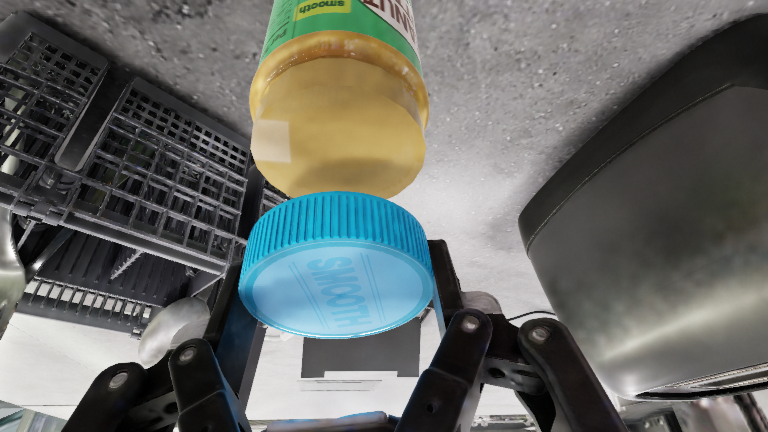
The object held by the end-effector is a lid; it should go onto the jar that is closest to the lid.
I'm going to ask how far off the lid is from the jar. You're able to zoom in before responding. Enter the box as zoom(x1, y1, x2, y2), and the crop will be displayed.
zoom(150, 10, 510, 370)
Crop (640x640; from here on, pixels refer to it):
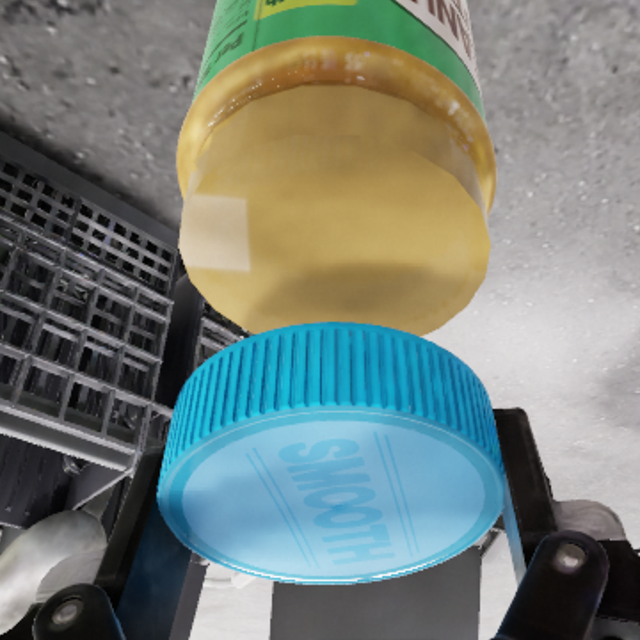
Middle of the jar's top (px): (338, 263)
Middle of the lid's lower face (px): (337, 432)
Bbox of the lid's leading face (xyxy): [173, 321, 491, 511]
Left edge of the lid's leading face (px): (175, 432)
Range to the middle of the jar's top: 15.1 cm
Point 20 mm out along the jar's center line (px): (335, 336)
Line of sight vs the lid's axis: 54°
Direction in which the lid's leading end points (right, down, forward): [-0.07, -0.75, 0.66]
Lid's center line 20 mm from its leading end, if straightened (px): (334, 515)
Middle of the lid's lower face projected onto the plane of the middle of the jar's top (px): (339, 341)
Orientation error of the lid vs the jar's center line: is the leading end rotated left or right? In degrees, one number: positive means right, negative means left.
-1
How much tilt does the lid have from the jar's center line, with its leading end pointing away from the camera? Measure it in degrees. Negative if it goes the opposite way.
7
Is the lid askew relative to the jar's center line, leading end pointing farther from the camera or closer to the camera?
Farther
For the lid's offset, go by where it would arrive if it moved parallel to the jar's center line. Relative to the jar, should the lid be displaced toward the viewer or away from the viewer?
Toward the viewer
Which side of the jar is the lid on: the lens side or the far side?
the far side
